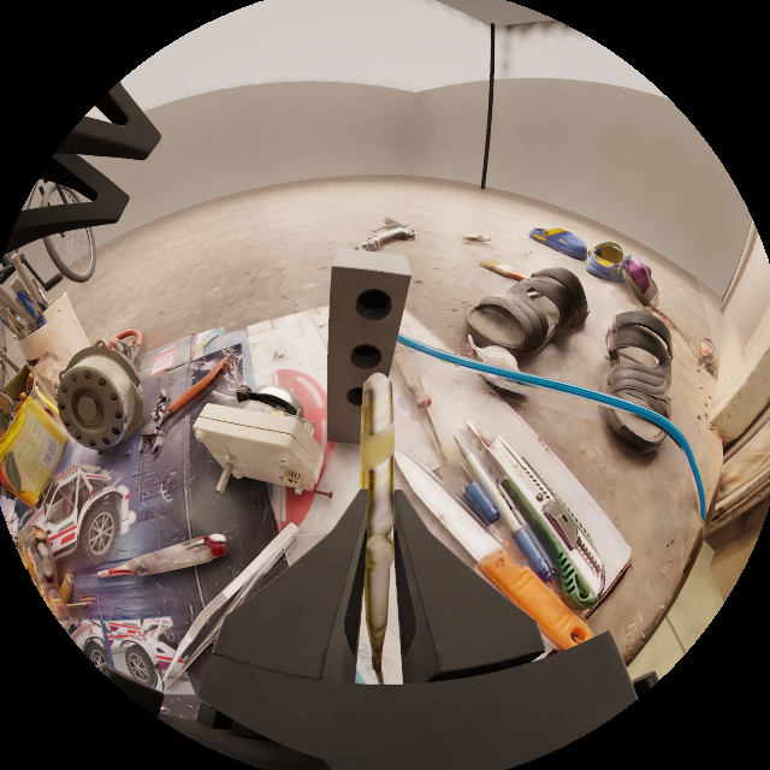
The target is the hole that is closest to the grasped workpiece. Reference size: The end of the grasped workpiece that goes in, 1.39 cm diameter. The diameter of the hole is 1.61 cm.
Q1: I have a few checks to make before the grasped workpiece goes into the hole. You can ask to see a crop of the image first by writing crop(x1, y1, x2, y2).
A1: crop(290, 330, 480, 520)
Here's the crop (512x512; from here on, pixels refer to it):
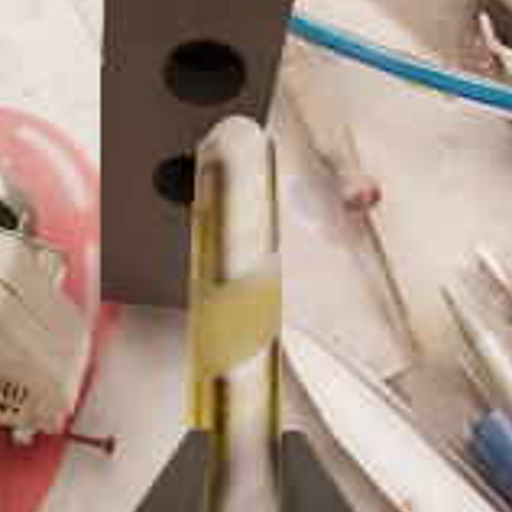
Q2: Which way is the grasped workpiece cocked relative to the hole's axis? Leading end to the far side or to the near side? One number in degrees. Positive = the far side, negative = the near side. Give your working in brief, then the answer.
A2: If it were straight, the grasped workpiece would be seen about 43° from end-on
It's seen about 59° from end-on
Its tail end leans 59 - 43 = 16° to the far side, so its leading end points to the near side
So: -16
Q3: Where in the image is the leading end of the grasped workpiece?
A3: (238, 124)
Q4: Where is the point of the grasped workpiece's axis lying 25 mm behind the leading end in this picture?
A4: (236, 259)
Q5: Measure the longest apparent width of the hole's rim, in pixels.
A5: 86 px
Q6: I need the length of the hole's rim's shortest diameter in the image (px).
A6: 66 px
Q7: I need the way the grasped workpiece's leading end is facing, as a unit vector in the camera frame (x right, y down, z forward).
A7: [0.00, -0.87, 0.49]
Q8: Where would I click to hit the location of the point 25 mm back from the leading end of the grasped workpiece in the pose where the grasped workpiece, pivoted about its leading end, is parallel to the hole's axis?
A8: (238, 236)
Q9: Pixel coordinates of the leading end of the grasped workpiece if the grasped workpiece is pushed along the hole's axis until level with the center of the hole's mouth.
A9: (238, 73)
